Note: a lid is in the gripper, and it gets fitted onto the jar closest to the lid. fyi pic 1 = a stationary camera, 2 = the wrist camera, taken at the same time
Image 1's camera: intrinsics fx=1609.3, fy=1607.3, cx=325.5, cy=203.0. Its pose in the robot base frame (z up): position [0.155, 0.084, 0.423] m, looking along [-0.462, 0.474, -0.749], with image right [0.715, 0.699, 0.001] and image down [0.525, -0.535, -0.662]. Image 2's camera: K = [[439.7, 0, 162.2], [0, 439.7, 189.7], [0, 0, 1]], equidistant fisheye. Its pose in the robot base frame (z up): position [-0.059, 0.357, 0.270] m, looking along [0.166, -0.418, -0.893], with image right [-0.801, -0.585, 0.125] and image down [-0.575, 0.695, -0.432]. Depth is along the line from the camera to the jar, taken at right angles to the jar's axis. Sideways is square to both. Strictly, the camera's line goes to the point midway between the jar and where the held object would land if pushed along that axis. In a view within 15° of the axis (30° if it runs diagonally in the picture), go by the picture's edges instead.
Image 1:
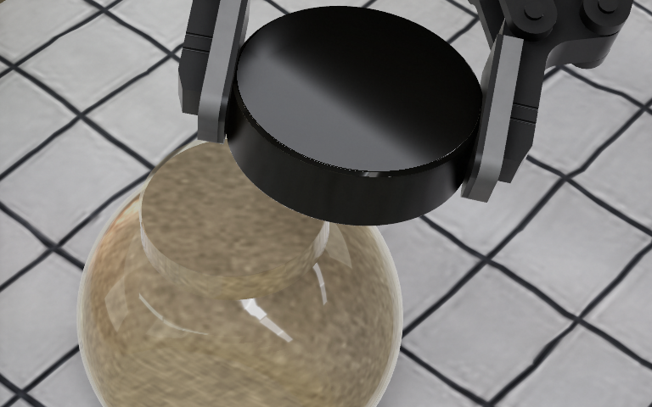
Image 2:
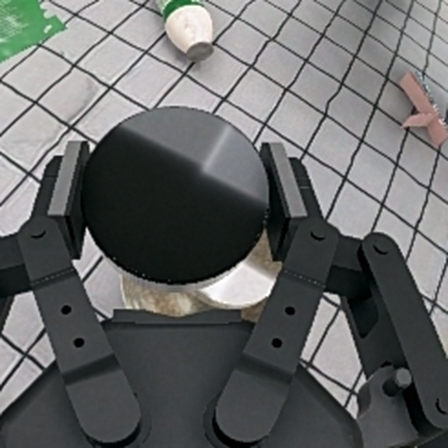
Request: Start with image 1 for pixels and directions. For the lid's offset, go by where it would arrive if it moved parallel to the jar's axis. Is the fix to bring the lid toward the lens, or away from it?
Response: Away from the lens, 8.6 mm.
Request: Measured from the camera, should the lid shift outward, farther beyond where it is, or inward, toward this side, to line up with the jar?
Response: Outward
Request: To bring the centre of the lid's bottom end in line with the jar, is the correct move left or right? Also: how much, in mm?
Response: 30.8 mm left
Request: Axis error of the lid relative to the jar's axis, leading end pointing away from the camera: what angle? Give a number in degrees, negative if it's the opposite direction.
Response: -3
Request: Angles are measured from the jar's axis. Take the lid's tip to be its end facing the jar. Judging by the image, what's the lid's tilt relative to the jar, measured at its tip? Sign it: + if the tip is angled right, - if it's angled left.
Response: -8°
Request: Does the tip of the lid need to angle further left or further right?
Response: Further right
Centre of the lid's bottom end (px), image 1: (348, 136)
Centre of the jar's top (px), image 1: (233, 202)
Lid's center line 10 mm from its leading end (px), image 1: (354, 107)
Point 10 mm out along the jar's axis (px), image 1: (232, 177)
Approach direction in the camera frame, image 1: [0.00, 0.66, 0.75]
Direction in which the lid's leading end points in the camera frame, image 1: [-0.14, 0.69, 0.71]
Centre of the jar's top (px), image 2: (234, 246)
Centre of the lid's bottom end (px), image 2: (174, 205)
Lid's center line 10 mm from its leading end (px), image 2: (175, 195)
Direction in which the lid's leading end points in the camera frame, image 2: [0.00, 0.37, 0.93]
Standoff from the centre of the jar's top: 33.9 mm
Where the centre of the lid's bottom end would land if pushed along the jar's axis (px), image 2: (163, 237)
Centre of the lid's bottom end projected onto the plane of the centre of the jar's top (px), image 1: (347, 223)
